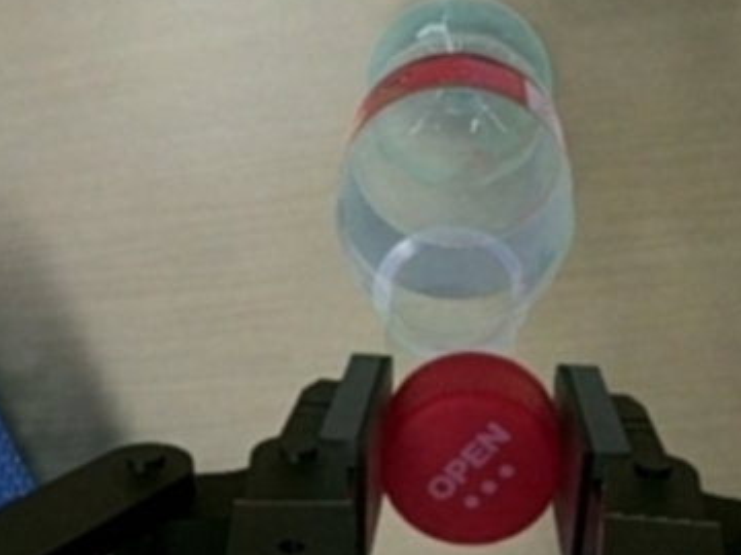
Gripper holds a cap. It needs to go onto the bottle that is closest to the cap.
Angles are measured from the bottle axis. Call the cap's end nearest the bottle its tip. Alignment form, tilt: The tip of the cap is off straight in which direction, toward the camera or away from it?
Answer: The tip is off straight by 13° away from the camera.

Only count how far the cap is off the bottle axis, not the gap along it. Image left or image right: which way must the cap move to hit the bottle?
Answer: Image left

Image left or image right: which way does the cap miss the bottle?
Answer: Image right
